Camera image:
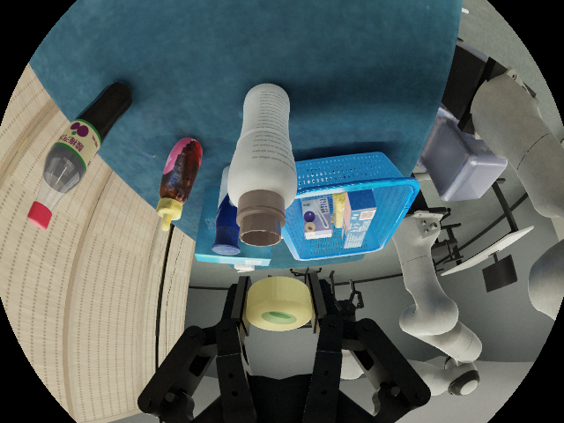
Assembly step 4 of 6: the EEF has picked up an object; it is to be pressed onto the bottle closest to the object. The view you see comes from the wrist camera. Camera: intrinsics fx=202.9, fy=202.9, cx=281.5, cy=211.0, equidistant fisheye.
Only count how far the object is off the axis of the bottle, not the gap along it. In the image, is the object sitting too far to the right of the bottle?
Yes
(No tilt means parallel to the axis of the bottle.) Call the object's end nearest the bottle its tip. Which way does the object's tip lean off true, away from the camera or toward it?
Away
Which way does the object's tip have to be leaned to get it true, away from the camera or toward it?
Toward
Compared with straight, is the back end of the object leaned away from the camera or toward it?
Toward the camera
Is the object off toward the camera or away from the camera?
toward the camera
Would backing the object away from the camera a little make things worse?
No
